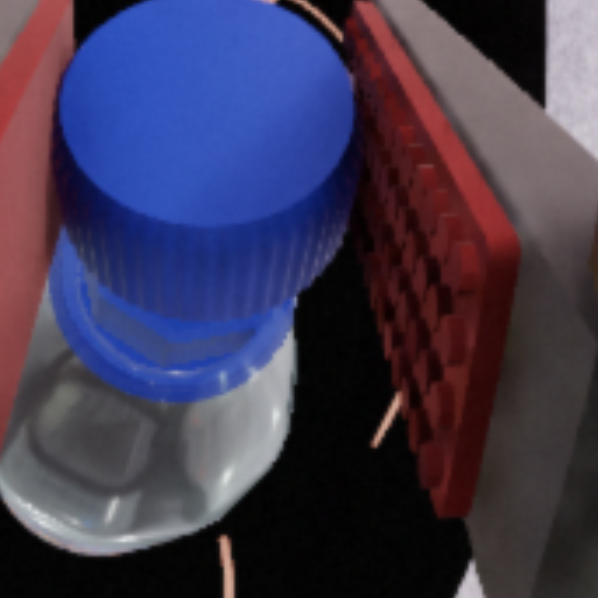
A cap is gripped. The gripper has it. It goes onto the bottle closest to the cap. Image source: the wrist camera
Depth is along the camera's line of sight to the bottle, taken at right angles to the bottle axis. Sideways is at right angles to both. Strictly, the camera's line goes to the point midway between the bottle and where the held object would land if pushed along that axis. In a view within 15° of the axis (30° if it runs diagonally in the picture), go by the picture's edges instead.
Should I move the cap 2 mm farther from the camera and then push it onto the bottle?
No. That move goes the wrong way. Tilt the cap's top 11° right and 7° closer to the camera, pivoting on its bottom. Move the cap 2 mm closer to the camera. Then slide it straight on.
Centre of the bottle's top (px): (193, 237)
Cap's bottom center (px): (205, 190)
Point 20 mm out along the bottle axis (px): (223, 169)
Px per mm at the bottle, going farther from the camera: 8.3
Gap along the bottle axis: 10 mm
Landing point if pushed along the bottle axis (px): (192, 222)
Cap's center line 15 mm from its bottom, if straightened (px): (230, 130)
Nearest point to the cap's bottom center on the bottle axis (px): (206, 206)
